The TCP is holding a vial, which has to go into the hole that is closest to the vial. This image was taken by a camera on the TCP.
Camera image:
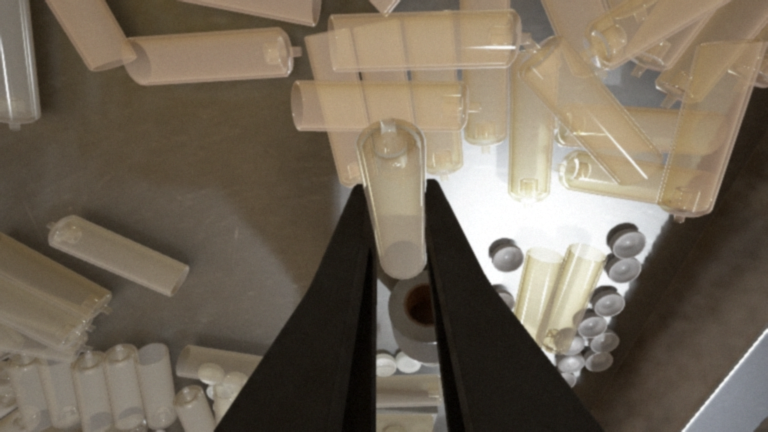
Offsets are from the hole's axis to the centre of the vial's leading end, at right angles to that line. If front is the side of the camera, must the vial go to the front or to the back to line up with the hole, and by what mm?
To the front, 3.2 mm.

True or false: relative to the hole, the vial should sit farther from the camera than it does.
False

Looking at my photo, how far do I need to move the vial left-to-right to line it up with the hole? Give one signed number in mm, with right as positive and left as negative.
+6.8 mm

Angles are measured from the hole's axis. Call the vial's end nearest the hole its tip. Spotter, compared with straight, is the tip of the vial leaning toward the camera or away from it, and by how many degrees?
Away from the camera, 4°

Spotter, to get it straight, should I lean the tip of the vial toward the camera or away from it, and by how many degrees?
Toward the camera, 4°
